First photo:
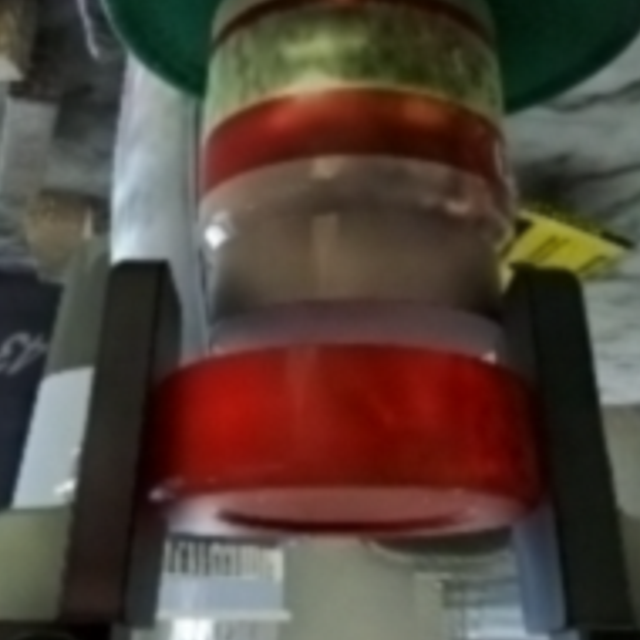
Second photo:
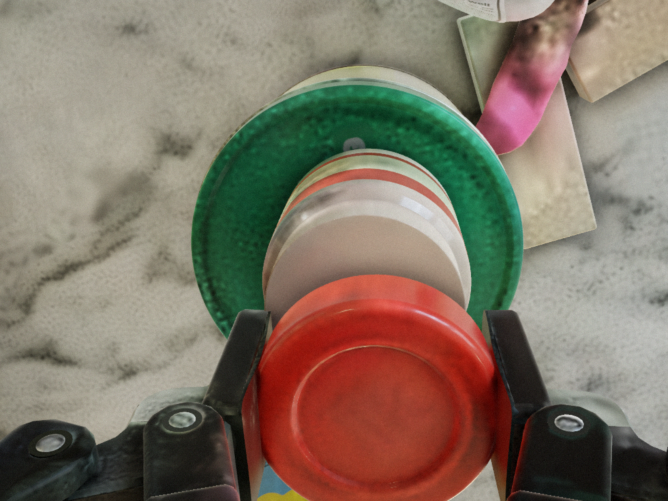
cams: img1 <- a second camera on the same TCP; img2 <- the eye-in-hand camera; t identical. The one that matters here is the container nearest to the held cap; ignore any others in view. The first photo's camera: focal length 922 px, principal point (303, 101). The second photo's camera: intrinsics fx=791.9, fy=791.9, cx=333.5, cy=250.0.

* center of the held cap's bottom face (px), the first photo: (341, 395)
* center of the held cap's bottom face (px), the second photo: (376, 380)
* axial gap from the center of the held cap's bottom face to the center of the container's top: 9.0 mm
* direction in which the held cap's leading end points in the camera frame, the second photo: [0.07, -0.35, 0.93]
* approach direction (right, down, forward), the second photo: [0.06, -0.31, 0.95]
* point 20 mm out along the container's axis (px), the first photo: (357, 504)
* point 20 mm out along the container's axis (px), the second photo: (361, 356)
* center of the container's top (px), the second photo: (364, 311)
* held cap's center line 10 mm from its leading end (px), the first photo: (342, 485)
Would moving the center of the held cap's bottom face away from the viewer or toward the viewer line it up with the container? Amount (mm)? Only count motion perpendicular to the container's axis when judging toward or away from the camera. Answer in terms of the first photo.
away, 10.4 mm
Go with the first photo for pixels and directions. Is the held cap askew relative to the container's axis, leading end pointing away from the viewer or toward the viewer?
away
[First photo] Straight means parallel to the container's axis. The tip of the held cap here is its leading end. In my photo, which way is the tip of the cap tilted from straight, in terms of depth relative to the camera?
Away from the camera
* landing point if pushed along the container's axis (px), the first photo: (341, 320)
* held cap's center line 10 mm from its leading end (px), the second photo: (375, 409)
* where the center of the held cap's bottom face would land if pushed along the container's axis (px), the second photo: (376, 359)
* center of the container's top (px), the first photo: (356, 342)
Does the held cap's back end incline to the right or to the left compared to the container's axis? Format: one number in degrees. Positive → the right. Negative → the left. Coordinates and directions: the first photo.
1
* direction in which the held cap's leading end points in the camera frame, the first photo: [0.01, -0.85, 0.52]
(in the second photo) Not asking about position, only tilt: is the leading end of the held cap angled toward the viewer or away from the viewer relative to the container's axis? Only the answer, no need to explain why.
toward
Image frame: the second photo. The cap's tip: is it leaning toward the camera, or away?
toward
